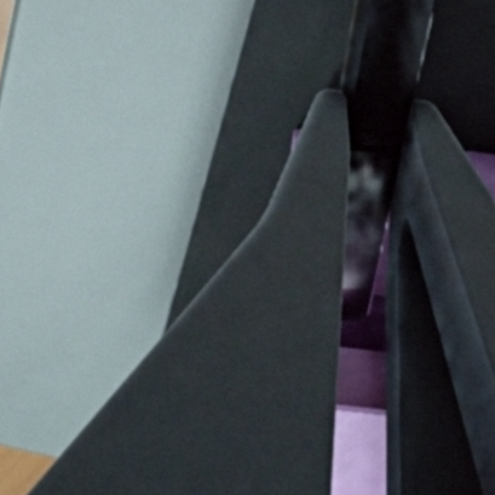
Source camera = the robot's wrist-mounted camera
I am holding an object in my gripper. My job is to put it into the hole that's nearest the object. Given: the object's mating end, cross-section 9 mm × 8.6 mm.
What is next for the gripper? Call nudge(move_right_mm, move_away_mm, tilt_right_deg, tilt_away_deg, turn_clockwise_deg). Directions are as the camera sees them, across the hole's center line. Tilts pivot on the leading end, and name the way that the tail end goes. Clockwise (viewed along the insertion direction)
nudge(3.6, -1.5, -1, 9, 6)
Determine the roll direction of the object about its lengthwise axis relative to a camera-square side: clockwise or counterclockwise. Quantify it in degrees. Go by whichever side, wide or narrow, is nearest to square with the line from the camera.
14° counterclockwise
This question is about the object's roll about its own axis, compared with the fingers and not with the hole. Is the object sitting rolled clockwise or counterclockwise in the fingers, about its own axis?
counterclockwise
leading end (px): (337, 301)
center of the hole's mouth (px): (359, 319)
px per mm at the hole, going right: 7.0
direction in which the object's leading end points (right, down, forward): [-0.13, 0.85, 0.51]
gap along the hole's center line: 1.2 mm
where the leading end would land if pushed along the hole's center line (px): (336, 307)
